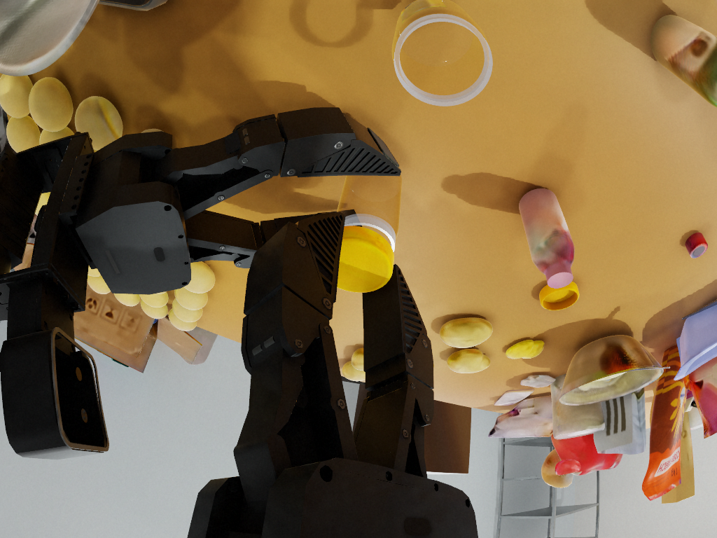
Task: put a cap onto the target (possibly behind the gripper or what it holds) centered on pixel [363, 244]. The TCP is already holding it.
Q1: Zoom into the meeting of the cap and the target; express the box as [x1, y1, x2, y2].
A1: [290, 200, 410, 320]
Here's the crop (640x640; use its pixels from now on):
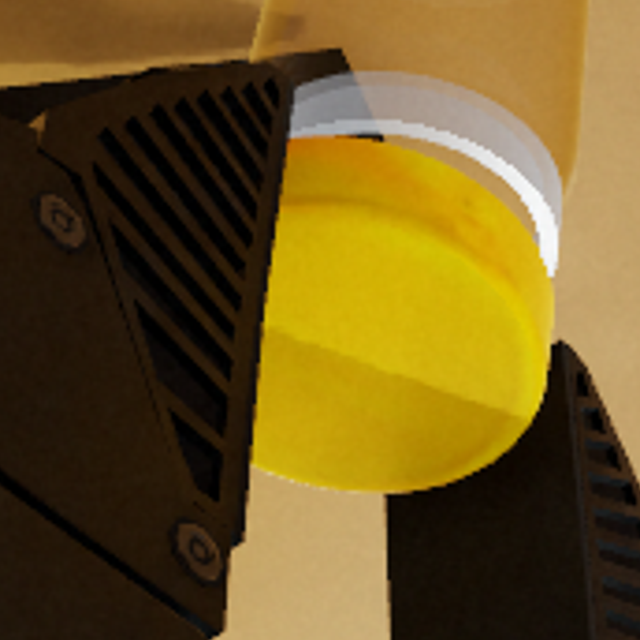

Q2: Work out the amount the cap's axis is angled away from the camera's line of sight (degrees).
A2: 45

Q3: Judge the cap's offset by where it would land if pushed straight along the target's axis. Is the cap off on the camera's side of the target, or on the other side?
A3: the camera's side

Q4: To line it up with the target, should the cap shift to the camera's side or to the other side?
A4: the other side

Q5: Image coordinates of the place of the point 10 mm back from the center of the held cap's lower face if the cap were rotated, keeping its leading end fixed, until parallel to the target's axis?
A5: (340, 360)

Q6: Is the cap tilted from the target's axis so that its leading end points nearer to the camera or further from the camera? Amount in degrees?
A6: 7° further

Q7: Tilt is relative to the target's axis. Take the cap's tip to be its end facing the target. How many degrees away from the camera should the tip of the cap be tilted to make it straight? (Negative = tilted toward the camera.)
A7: -7°

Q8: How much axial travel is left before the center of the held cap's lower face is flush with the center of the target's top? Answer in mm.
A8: 9 mm

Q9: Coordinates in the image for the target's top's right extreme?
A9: (556, 267)

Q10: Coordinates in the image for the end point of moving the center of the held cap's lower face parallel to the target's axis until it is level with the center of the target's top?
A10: (365, 223)

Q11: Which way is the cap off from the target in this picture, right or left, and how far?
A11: Left, 3 mm

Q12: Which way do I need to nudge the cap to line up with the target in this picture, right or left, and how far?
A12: Right, 3 mm

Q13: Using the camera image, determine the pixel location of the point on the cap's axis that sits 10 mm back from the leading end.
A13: (338, 352)

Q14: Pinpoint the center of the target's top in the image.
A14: (390, 238)

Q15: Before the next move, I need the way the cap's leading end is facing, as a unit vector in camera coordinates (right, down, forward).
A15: [0.16, -0.72, 0.68]

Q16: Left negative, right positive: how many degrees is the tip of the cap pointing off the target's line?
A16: 2°

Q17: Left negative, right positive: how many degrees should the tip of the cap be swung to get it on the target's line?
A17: -2°
